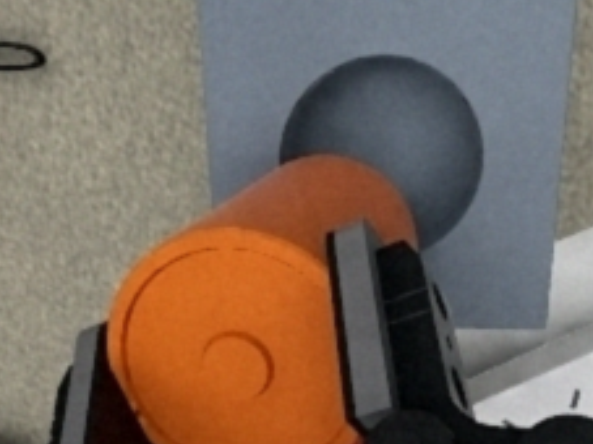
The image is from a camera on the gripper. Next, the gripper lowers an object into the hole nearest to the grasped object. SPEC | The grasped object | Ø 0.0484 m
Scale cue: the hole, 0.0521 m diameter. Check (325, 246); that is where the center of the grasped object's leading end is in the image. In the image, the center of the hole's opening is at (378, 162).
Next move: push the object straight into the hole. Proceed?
Not yet. Swing the object's back end 6 degrees right, pivoting on its leading end. Shift the object 12.9 mm right and 21.5 mm up in the image. Then push it straight in.
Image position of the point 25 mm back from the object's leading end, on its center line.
(305, 273)
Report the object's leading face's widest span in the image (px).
181
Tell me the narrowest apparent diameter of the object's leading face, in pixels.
173
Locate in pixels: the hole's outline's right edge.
(482, 165)
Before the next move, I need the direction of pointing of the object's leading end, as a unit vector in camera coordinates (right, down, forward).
[0.25, -0.37, 0.89]
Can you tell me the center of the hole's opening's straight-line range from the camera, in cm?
20.3 cm
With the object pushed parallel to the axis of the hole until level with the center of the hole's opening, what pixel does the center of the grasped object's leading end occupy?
(327, 241)
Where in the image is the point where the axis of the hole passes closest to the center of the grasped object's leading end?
(378, 166)
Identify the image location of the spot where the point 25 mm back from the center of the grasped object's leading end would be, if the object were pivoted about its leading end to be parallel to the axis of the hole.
(315, 272)
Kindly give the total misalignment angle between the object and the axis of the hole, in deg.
6
